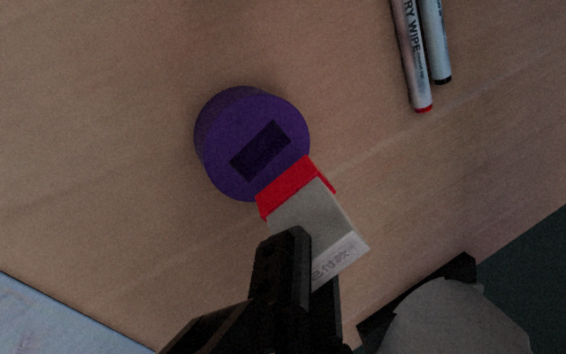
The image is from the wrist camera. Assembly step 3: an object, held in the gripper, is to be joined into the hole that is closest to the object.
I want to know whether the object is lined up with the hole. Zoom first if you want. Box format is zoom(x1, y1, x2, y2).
zoom(170, 60, 420, 310)
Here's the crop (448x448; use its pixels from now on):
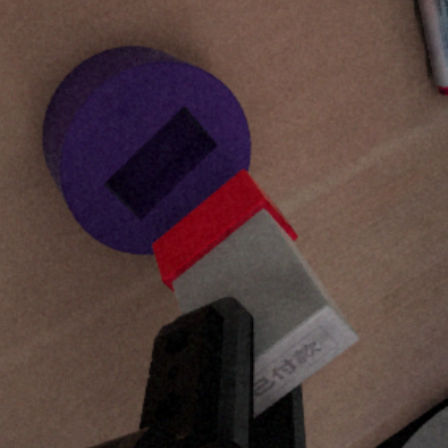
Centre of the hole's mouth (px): [162, 164]
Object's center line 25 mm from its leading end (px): [235, 267]
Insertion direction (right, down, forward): [-0.39, -0.37, 0.84]
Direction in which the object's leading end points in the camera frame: [-0.22, -0.47, 0.85]
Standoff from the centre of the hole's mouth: 39.9 mm
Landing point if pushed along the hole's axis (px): [170, 182]
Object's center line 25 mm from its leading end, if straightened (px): [249, 258]
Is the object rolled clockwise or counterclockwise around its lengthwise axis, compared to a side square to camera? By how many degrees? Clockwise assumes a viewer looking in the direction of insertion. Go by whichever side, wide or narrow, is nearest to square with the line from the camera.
Counterclockwise, 16°
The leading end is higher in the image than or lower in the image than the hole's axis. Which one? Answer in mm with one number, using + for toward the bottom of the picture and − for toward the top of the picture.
7.5
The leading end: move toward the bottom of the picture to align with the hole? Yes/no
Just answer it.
No
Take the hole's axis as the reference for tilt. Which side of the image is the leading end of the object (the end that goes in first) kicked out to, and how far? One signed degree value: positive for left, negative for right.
-10°
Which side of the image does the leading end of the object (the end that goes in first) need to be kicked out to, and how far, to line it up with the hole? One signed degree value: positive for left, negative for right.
10°
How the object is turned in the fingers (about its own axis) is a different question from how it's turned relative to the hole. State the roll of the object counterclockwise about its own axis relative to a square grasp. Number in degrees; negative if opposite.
1
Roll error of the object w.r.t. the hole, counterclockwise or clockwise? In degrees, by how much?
Counterclockwise, 1°
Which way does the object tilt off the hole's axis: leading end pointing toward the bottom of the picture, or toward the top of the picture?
Up
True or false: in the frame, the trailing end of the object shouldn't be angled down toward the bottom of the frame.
True
